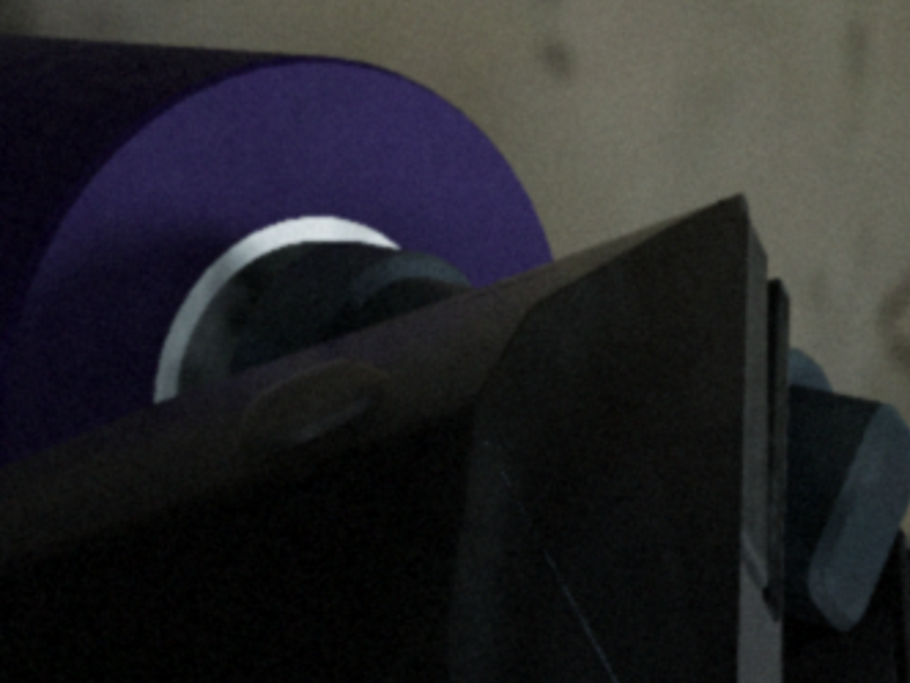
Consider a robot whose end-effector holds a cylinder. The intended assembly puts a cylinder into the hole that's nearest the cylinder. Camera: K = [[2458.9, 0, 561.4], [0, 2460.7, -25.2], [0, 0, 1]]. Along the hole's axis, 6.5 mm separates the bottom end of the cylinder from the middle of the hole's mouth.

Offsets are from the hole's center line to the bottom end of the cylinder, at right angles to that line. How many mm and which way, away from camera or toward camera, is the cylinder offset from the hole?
3.3 mm toward the camera.
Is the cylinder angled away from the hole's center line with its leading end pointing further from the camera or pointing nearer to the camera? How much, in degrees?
15° nearer
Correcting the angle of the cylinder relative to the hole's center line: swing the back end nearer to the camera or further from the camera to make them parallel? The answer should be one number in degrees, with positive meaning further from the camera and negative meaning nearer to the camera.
-15
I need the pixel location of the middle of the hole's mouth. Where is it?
(308, 390)
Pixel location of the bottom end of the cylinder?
(325, 388)
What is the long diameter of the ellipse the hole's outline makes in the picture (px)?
305
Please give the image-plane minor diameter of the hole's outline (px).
250
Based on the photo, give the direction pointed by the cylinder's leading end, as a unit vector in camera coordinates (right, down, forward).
[-0.79, -0.07, 0.61]
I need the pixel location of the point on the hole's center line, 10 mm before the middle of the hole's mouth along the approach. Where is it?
(417, 419)
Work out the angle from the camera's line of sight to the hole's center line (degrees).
33
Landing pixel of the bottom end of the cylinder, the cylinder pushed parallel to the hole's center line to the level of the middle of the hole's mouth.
(257, 370)
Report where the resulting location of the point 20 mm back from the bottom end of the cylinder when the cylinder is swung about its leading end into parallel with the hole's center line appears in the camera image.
(578, 456)
